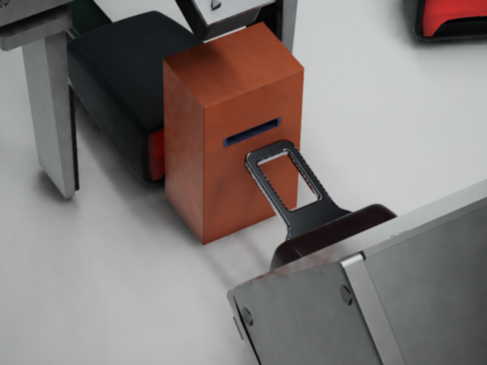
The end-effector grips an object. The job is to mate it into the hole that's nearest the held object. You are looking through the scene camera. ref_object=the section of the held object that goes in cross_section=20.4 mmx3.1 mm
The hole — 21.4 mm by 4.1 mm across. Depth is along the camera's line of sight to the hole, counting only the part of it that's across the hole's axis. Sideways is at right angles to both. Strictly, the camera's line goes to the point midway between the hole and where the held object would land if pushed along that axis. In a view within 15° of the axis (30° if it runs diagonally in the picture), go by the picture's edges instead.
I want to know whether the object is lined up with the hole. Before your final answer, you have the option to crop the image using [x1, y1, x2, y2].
[150, 70, 370, 290]
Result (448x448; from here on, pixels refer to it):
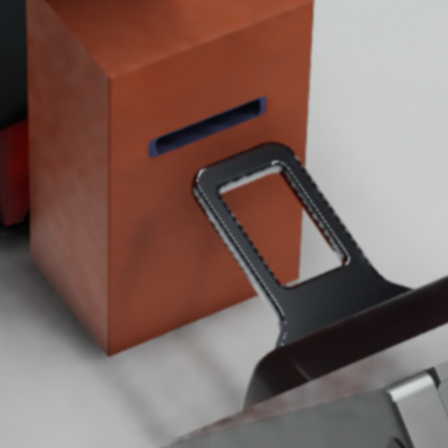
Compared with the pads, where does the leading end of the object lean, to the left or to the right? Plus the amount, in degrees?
0°
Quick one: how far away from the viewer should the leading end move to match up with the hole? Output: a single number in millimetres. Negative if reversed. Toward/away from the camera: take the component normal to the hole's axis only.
-1.7
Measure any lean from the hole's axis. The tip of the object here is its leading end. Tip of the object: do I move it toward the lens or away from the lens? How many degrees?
Away from the lens, 11°
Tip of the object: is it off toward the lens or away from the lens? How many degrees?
Toward the lens, 11°
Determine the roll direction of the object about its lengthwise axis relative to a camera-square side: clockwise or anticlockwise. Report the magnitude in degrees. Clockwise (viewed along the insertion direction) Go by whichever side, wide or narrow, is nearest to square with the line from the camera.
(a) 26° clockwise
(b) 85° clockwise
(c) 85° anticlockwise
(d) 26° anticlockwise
a
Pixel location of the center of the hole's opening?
[208, 127]
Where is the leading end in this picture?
[232, 157]
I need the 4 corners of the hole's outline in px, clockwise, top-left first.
[155, 139], [260, 98], [259, 115], [155, 156]
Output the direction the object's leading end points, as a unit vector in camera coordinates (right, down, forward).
[-0.50, -0.76, 0.43]
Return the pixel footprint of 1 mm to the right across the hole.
5.7
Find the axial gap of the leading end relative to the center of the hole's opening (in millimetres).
7.5 mm
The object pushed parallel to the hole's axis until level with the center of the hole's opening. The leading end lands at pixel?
[210, 132]
